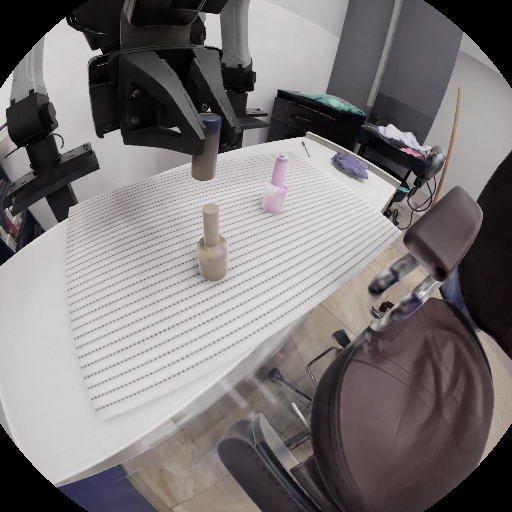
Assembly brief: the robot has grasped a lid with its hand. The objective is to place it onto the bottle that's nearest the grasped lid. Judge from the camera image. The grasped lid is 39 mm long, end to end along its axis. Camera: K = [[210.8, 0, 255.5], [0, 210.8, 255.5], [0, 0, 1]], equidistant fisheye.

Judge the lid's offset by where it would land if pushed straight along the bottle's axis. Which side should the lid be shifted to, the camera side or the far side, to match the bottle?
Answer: The camera side, 1.7 mm.
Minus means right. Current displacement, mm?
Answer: 4.5 mm
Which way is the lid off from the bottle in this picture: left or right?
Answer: left
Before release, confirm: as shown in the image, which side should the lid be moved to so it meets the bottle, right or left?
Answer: Right
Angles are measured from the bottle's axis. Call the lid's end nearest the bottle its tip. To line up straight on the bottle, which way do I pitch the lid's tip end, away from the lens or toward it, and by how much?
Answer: Toward the lens, 6°
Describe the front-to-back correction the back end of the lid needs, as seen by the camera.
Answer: Leaning away from the camera
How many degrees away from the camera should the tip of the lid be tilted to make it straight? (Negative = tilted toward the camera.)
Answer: -6°
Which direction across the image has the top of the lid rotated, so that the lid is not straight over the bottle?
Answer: Right
